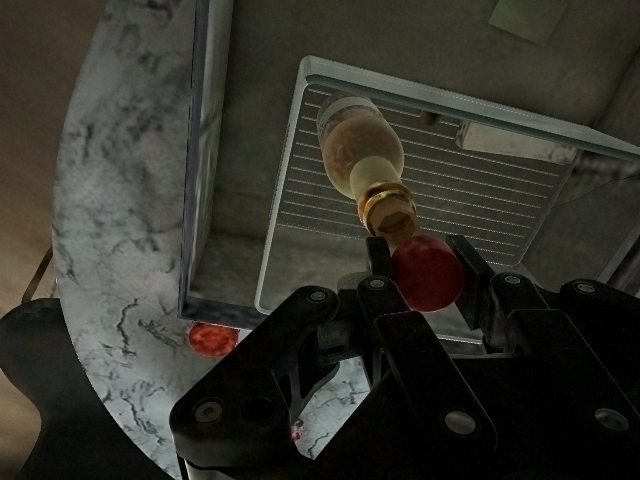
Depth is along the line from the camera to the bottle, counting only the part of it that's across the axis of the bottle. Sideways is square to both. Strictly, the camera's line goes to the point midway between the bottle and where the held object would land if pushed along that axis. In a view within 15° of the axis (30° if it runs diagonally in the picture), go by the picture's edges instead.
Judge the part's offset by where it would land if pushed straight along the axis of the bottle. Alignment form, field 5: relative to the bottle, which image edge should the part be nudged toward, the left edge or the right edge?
Left edge
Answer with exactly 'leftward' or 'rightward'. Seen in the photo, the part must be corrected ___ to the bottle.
leftward
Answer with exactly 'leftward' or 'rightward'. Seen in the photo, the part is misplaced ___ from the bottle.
rightward
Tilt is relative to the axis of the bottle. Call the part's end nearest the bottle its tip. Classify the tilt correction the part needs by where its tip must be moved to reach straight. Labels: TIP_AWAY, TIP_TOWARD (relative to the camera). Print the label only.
TIP_TOWARD
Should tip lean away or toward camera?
toward
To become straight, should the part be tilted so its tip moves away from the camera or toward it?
It should be tilted so its tip moves toward the camera.
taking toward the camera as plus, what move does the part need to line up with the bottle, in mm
+4 mm
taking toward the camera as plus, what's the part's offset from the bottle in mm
-4 mm
